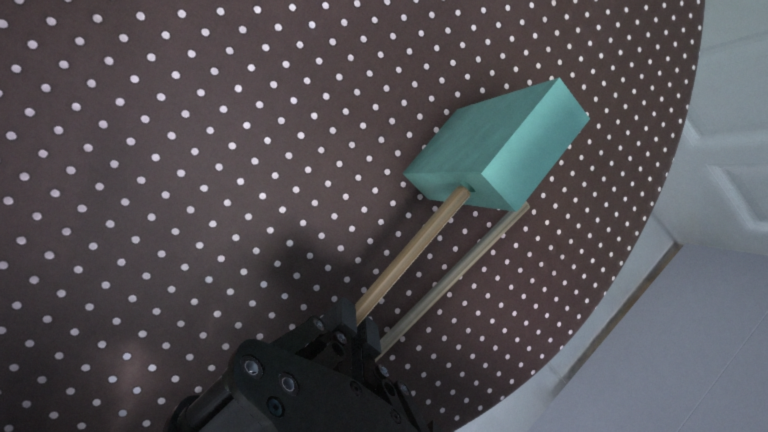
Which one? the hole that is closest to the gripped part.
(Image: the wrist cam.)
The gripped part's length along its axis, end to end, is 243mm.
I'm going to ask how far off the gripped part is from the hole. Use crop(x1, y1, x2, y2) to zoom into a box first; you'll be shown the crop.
crop(390, 160, 490, 260)
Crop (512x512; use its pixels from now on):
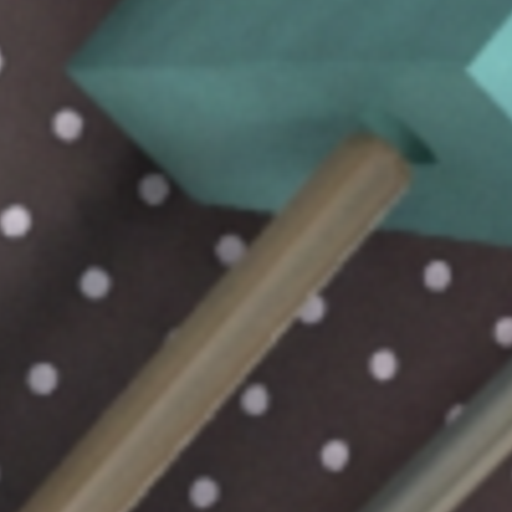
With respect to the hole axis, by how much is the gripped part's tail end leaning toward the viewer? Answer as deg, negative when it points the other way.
-3.8
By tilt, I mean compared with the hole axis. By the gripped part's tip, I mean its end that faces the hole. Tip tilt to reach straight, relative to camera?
3.8° away from the camera.
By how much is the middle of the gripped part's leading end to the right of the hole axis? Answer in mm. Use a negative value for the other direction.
0.0
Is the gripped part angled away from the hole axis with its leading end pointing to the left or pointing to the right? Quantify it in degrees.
1.6 deg right
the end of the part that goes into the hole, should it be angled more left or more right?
left
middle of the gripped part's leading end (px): [388, 147]
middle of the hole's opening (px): [397, 136]
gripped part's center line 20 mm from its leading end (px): [230, 331]
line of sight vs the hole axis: 71.1 deg
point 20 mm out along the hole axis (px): [248, 319]
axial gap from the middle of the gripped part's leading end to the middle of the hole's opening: 1.9 mm
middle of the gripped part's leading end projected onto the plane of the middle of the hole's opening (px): [402, 130]
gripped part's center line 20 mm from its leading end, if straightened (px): [237, 333]
